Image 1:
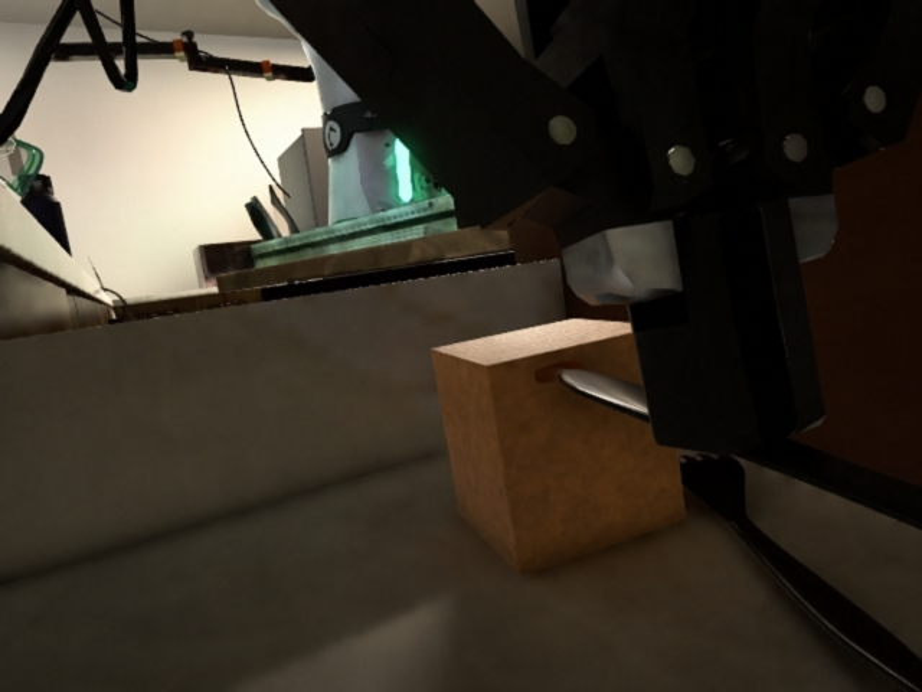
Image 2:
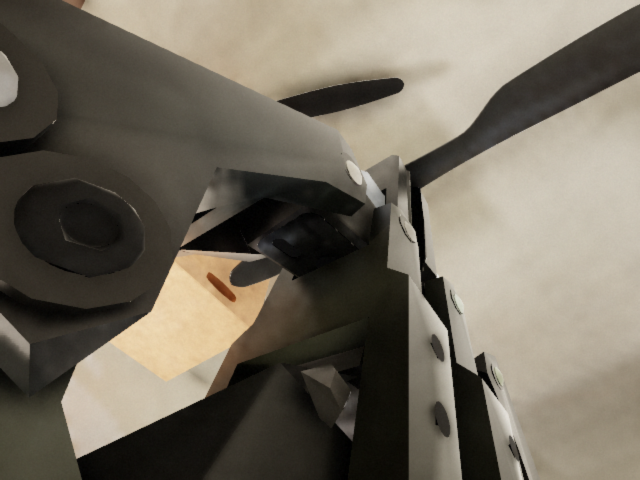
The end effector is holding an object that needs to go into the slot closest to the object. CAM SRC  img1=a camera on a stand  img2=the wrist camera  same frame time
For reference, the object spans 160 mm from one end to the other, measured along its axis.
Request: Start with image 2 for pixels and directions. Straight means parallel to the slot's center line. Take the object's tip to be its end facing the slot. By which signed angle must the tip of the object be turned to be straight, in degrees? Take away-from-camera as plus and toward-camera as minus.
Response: +3°
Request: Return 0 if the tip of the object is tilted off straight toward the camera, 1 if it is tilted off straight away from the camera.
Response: 0
